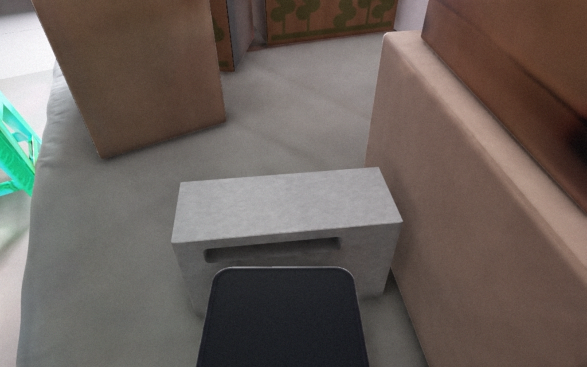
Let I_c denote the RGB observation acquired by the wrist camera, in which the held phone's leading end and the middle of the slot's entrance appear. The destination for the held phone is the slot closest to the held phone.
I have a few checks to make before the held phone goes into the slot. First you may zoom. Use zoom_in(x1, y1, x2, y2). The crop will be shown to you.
zoom_in(160, 87, 440, 367)
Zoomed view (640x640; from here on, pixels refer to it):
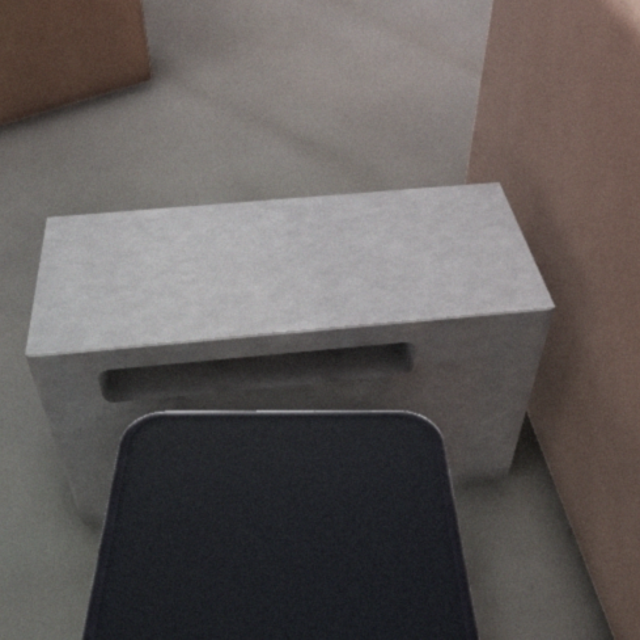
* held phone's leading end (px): (282, 420)
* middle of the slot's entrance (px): (259, 372)
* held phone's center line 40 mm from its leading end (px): (281, 571)
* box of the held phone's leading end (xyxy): [143, 407, 420, 433]
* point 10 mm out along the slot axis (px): (263, 404)
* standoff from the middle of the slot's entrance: 12.3 mm
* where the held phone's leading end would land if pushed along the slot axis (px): (278, 380)
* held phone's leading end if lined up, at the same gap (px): (263, 412)

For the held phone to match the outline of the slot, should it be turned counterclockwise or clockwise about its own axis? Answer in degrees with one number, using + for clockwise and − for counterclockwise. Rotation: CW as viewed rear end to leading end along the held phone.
-1

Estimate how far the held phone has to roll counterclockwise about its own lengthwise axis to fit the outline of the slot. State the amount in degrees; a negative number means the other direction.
1

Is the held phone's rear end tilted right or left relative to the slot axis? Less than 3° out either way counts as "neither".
left

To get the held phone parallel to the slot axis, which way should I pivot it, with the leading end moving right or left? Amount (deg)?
left, 6°

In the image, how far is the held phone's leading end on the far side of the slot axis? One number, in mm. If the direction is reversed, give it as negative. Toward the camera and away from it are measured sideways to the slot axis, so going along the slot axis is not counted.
4.2

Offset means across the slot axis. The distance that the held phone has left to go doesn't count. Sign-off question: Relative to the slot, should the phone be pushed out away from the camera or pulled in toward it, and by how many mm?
In toward the camera, 4.2 mm

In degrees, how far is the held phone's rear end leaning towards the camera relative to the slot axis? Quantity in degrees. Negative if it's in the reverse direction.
5

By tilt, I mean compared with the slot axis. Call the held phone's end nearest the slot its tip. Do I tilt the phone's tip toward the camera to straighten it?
Yes.
